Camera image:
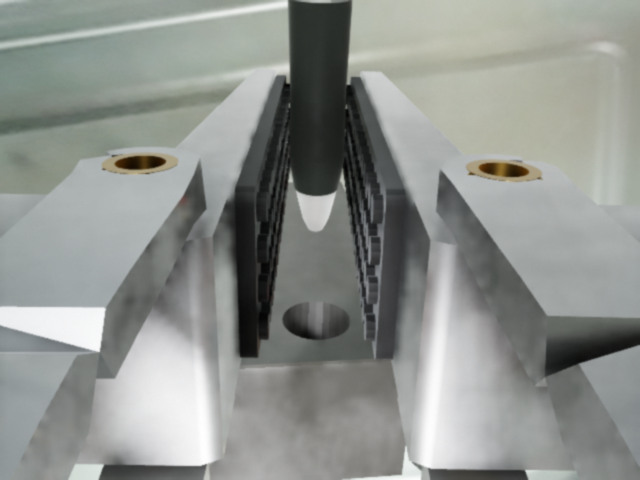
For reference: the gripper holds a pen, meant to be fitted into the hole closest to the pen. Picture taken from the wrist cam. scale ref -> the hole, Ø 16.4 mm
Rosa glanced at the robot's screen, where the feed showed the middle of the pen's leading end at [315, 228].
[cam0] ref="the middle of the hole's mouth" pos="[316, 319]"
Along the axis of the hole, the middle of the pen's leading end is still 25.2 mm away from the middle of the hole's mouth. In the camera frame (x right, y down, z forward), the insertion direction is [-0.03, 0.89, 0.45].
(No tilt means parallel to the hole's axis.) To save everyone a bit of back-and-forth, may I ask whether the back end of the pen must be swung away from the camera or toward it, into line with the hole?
Away
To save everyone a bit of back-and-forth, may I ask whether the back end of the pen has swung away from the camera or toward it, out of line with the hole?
Toward
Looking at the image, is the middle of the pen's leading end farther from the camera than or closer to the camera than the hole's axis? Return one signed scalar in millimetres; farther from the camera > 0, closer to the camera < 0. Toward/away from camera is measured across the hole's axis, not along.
-2
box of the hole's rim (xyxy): [282, 301, 350, 339]
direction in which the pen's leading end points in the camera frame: [-0.02, 0.87, 0.49]
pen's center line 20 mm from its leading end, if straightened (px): [318, 141]
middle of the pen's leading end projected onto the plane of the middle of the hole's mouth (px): [312, 323]
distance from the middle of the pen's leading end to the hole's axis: 2 mm
